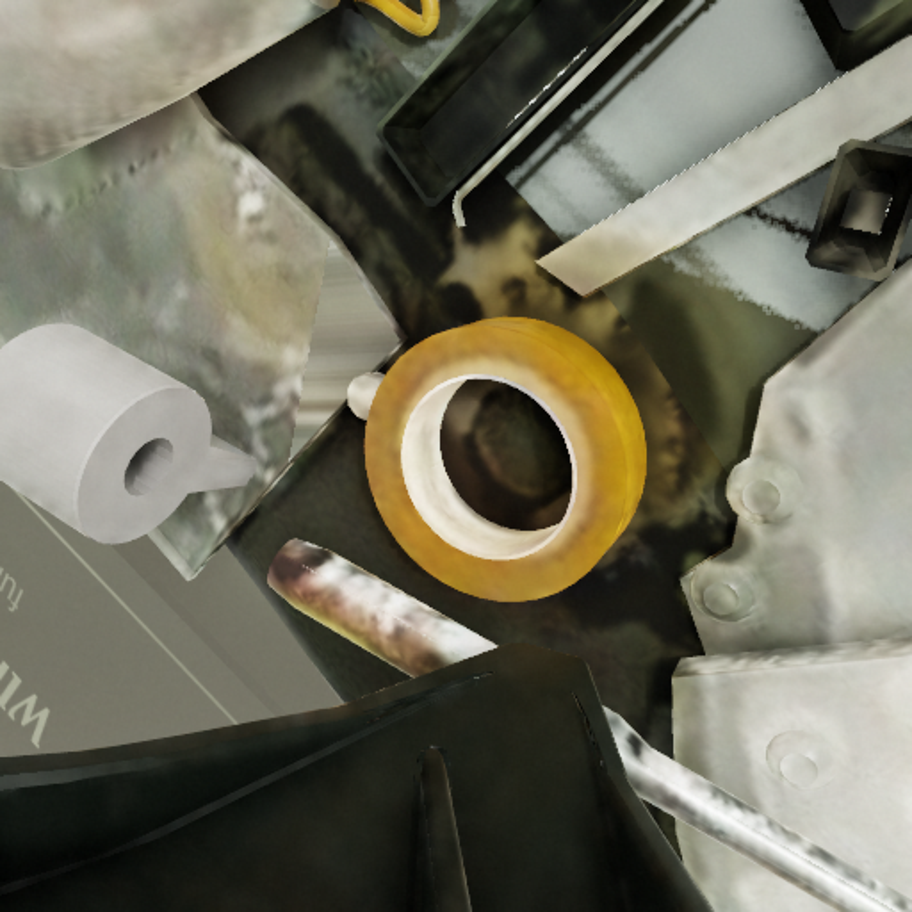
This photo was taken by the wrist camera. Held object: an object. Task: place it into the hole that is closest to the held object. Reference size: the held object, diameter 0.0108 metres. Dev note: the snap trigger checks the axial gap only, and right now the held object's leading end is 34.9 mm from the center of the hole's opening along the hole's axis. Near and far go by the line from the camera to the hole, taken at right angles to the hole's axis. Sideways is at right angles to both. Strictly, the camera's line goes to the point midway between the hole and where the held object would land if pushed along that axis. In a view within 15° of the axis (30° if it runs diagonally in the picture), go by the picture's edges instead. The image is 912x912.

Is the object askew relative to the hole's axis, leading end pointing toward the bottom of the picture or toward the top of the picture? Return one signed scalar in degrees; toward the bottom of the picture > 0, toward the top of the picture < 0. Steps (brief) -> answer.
Leading end at [284, 562]
50 mm back along its center line: [551, 717]
If it were straight, that would be at [548, 723]
The difference has a component of 6.7 px toward the top of the picture
At about 6.89 px/mm, that's 6.7 / 6.89 = 1.0 mm
Its rear end leans asin(1.0 / 50) = 1° that way, so its leading end points toward the bottom of the picture
Final answer: 1
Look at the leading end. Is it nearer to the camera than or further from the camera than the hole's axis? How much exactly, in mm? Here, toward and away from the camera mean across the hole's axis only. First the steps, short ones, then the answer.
Leading end at [284, 562], hole at [149, 467]
Gap along the axis ≈ 34.9 mm
Pushed straight in, it lands at [131, 469]
Its miss has a component of 13.3 px nearer to the camera
Scale that way ≈ 3.3 px/mm
Offset = 13.3 / 3.3 = 4.0 mm
Final answer: nearer, 4.0 mm
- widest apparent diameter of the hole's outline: 66 px
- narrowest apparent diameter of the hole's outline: 38 px
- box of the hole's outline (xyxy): [123, 437, 173, 496]
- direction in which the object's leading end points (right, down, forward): [-0.85, -0.42, 0.31]
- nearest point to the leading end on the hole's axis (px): [299, 557]
